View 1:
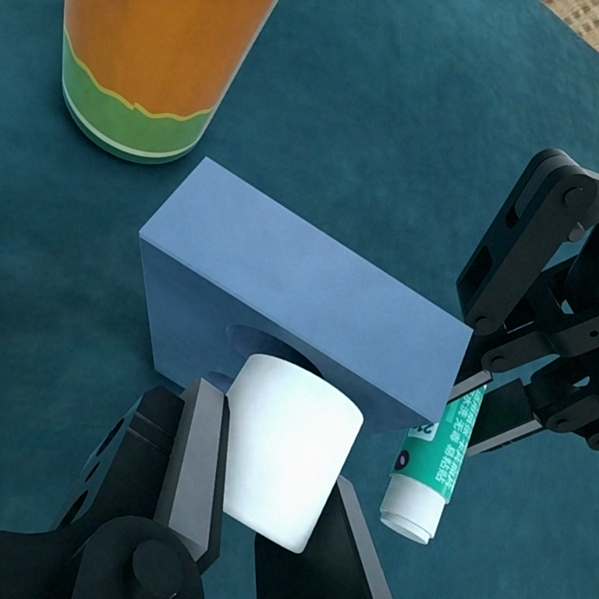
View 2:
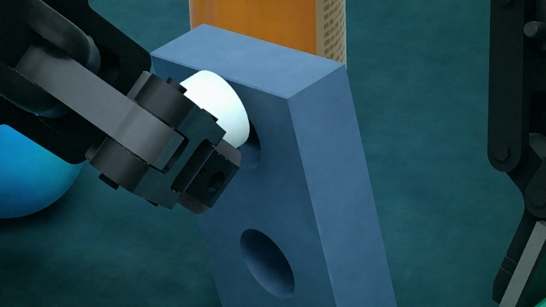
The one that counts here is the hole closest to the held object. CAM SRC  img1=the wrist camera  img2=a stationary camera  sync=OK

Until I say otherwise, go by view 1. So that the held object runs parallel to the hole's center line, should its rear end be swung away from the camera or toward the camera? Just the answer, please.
toward
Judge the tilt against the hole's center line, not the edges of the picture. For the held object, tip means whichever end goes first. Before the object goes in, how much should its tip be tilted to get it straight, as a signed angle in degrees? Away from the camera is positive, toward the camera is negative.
+1.6°
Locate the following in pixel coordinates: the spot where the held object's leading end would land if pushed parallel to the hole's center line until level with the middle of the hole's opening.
(319,362)
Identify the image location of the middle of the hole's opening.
(274,359)
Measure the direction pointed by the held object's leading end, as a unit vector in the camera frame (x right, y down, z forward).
[0.47, -0.78, 0.41]
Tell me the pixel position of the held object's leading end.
(304,390)
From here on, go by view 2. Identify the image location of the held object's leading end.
(221,107)
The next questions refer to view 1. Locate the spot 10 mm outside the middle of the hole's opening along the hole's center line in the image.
(251,397)
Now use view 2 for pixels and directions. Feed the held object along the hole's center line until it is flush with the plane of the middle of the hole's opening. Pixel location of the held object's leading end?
(237,97)
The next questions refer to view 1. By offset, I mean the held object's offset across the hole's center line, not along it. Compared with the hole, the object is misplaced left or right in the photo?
Right
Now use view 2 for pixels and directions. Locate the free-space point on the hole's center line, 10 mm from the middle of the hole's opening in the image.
(208,146)
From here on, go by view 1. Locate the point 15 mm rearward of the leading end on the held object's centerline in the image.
(265,461)
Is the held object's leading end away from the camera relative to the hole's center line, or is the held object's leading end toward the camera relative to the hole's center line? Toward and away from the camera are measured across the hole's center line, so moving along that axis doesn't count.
toward
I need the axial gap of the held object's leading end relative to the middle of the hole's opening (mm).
6
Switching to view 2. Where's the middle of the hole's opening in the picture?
(232,131)
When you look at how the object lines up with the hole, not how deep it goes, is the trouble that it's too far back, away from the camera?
No
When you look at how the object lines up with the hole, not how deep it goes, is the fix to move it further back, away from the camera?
Yes
